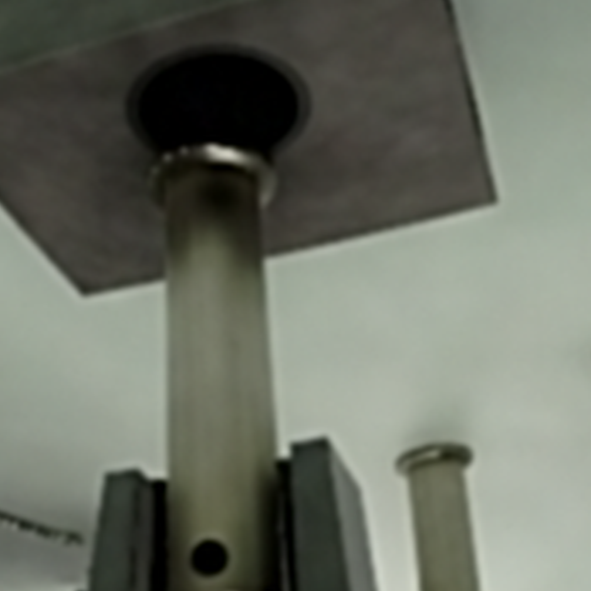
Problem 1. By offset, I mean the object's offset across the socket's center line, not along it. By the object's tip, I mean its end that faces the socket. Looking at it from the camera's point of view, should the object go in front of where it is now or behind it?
front
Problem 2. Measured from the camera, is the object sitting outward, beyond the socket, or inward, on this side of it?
Outward
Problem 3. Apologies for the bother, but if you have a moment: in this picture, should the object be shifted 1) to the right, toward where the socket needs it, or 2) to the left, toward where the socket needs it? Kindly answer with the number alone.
1
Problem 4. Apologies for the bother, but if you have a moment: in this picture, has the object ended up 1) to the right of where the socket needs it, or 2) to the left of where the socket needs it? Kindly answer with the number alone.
2
